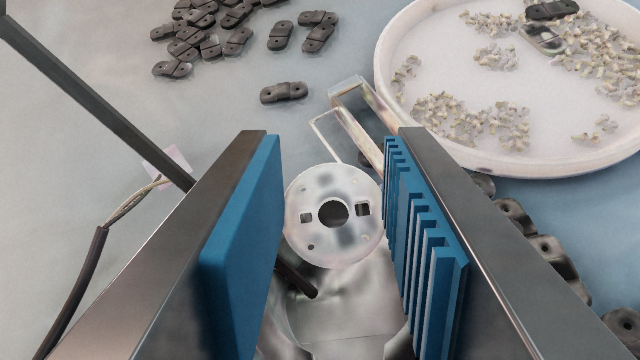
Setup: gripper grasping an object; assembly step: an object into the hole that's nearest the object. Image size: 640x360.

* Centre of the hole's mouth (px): (338,272)
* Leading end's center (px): (333,215)
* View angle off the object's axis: 12 degrees
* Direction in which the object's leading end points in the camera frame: [0.04, 0.30, 0.95]
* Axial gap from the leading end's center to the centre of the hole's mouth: 6.2 mm
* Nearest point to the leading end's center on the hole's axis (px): (335,262)
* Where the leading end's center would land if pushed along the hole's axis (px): (336,226)
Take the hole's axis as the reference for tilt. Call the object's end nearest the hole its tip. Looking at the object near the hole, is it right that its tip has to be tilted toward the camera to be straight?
Yes
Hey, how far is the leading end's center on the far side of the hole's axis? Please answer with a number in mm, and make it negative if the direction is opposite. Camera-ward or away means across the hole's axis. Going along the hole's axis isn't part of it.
12.0
